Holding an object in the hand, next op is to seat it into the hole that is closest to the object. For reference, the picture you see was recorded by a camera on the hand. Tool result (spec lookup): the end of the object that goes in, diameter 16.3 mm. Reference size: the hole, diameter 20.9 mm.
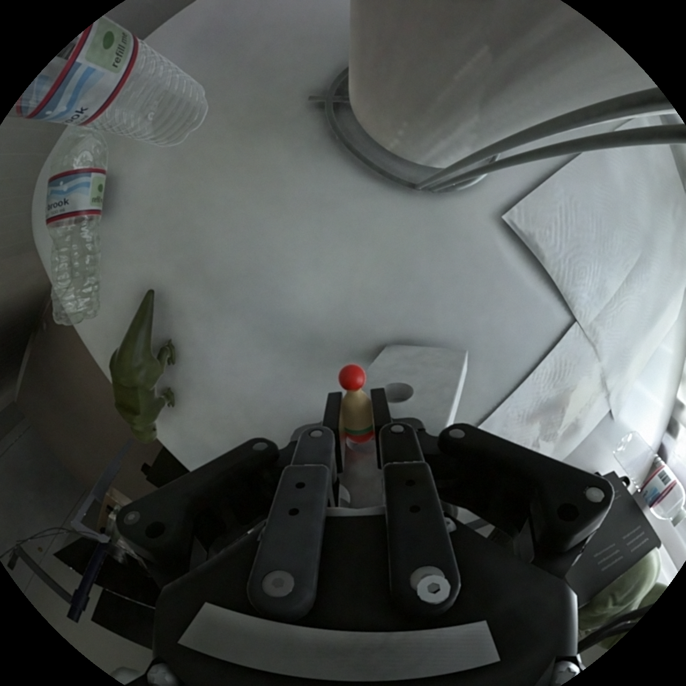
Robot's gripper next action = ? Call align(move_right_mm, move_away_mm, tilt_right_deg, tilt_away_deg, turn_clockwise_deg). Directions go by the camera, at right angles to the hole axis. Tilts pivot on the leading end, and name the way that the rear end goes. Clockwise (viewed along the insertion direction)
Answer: align(2.9, -1.6, 0, 1, 0)
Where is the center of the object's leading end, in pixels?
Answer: (361, 435)
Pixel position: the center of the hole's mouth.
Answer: (367, 437)
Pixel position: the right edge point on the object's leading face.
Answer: (374, 433)
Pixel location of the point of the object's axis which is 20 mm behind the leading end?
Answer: (356, 403)
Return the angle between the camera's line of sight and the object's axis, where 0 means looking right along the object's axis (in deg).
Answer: 46
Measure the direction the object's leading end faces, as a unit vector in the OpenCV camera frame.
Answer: [0.15, 0.90, 0.41]
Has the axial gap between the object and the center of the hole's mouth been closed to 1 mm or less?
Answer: Yes
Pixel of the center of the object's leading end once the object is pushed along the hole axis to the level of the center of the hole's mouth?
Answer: (361, 436)
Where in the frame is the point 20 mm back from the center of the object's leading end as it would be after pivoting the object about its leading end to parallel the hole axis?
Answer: (355, 403)
